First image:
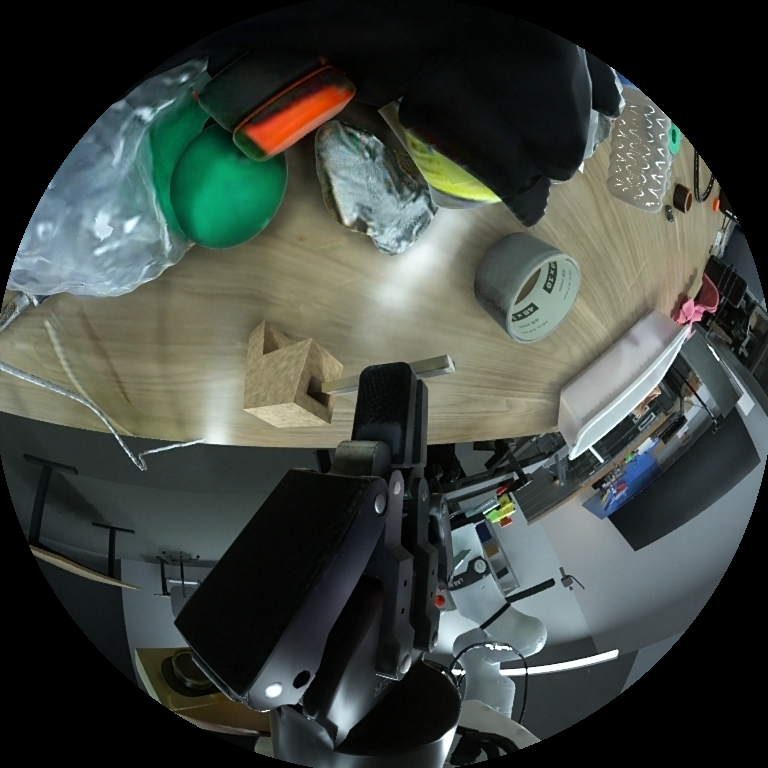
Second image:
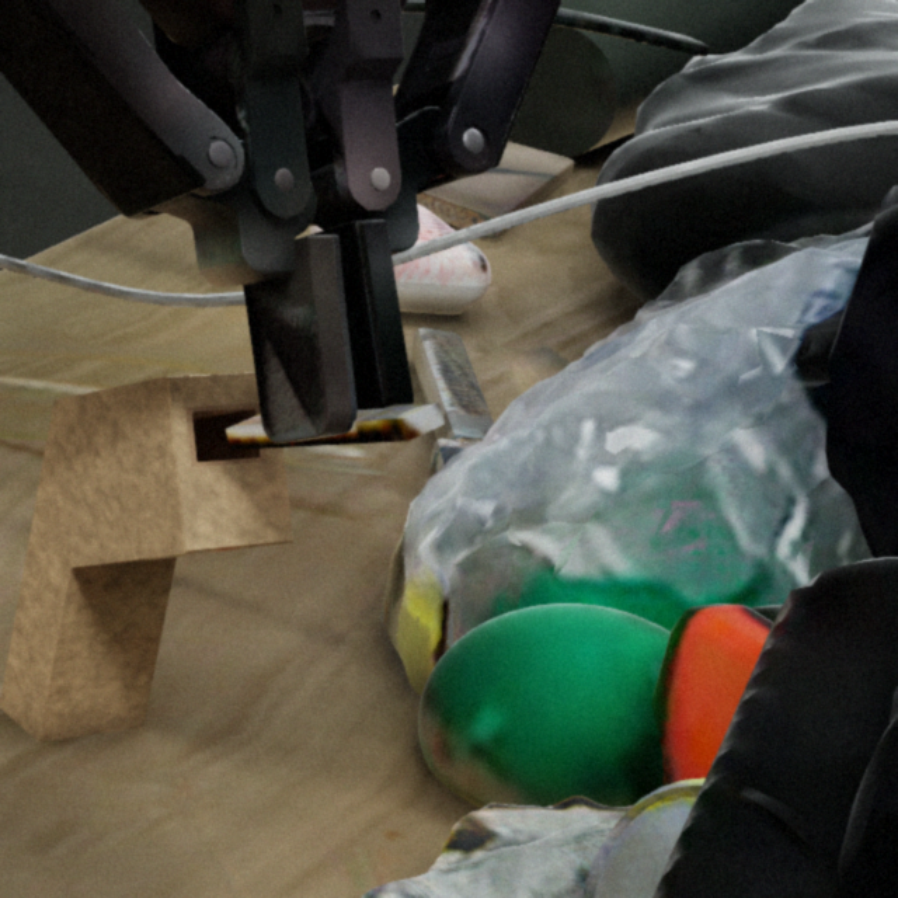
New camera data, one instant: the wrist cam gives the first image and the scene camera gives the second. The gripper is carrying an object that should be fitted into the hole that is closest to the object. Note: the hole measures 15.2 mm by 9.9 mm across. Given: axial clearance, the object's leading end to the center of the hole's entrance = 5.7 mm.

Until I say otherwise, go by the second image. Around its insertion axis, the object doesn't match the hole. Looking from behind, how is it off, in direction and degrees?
Counter-clockwise by 16°
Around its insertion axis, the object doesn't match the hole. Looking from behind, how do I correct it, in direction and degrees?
Clockwise by 16°
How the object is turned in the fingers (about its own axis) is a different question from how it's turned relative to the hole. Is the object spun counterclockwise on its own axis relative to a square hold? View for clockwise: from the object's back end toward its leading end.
Yes
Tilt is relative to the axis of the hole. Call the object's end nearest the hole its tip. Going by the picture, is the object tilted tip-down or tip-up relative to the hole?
tip-up
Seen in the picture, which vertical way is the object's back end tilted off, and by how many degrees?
Down, 4°
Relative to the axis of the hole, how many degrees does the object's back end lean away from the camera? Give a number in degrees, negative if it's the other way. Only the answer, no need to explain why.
-2
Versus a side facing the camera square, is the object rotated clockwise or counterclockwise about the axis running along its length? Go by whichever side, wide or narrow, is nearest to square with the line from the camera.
Counterclockwise
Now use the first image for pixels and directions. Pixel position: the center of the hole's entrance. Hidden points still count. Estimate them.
[319, 391]
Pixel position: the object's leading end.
[328, 390]
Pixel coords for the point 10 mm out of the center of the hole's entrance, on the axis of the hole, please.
[335, 389]
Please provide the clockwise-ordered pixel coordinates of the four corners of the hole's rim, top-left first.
[311, 374], [331, 389], [327, 407], [306, 393]
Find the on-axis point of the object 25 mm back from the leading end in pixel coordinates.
[375, 379]
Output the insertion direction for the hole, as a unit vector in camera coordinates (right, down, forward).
[-0.87, 0.13, 0.48]
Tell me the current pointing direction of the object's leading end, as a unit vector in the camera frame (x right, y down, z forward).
[-0.88, 0.18, 0.43]
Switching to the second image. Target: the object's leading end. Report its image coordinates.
[244, 431]
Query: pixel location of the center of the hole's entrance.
[226, 434]
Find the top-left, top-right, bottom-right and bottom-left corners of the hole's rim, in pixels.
[191, 411], [255, 407], [260, 457], [197, 462]
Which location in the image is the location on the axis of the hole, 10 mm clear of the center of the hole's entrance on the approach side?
[256, 429]
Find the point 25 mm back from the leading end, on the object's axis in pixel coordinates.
[320, 426]
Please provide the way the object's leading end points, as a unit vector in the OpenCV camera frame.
[-0.62, 0.03, 0.78]
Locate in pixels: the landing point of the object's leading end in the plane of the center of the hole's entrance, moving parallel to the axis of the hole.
[227, 434]
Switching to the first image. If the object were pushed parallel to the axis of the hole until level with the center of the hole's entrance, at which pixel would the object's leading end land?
[319, 391]
